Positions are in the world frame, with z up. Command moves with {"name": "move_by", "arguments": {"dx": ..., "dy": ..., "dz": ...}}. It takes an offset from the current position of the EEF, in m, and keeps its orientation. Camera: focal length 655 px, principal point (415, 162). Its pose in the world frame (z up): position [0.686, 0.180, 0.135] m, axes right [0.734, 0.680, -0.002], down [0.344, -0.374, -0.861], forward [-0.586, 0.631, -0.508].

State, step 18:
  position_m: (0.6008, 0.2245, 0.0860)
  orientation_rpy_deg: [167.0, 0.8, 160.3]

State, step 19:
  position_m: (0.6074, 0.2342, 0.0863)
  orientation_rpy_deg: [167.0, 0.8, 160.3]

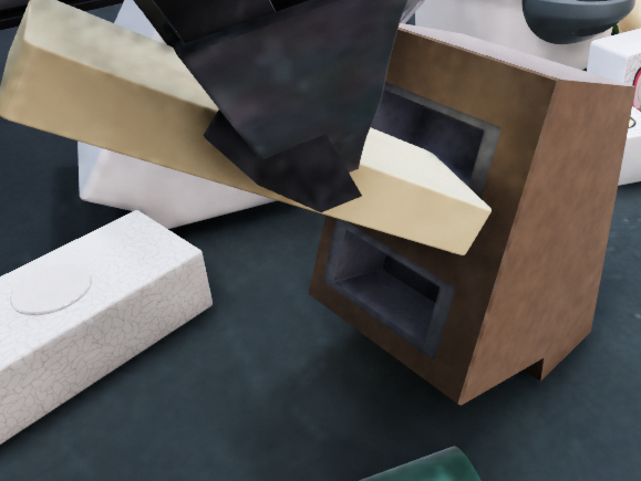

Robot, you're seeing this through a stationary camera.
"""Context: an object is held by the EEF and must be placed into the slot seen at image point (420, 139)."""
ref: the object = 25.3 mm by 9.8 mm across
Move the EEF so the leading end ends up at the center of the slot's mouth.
{"name": "move_by", "arguments": {"dx": -0.0164, "dy": 0.0097, "dz": 0.0037}}
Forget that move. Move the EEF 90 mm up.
{"name": "move_by", "arguments": {"dx": 0.0000, "dy": 0.0000, "dz": 0.0900}}
